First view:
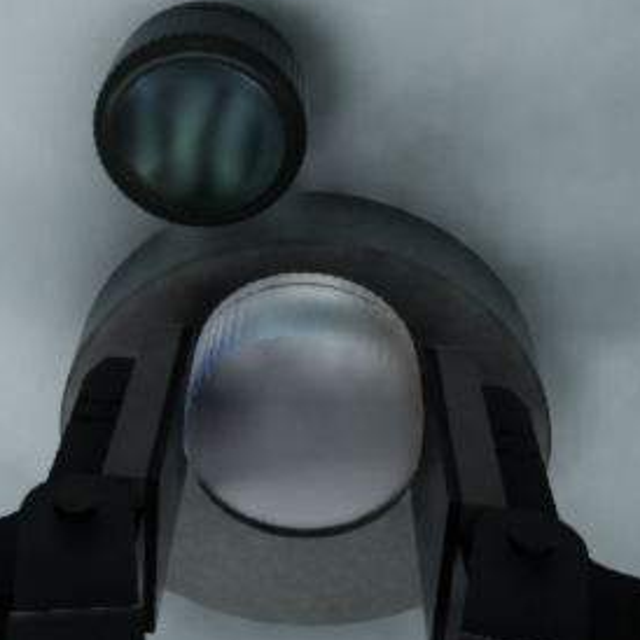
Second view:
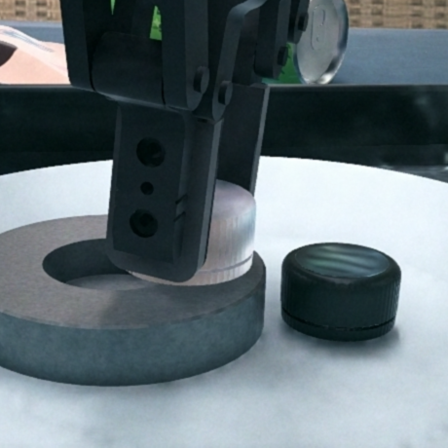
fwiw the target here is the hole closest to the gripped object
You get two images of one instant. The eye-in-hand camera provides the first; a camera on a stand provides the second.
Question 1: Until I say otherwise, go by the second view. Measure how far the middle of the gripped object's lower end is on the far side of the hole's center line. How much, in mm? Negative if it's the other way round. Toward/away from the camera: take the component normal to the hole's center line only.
-5.9
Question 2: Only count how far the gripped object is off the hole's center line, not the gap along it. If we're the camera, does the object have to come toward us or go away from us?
away from us
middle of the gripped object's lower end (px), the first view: (305, 364)
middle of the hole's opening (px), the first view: (303, 451)
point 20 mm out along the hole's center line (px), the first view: (299, 548)
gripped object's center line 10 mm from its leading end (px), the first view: (303, 408)
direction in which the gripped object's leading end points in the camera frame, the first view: [0.05, -0.43, 0.90]
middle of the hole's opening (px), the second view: (113, 262)
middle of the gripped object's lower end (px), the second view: (185, 261)
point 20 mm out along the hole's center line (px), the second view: (113, 186)
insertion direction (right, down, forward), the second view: [-0.02, 0.95, 0.32]
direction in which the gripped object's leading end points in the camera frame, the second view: [-0.01, 0.95, 0.32]
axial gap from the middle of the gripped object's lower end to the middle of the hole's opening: 2.9 mm
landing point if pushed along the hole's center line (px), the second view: (185, 272)
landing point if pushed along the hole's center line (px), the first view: (305, 352)
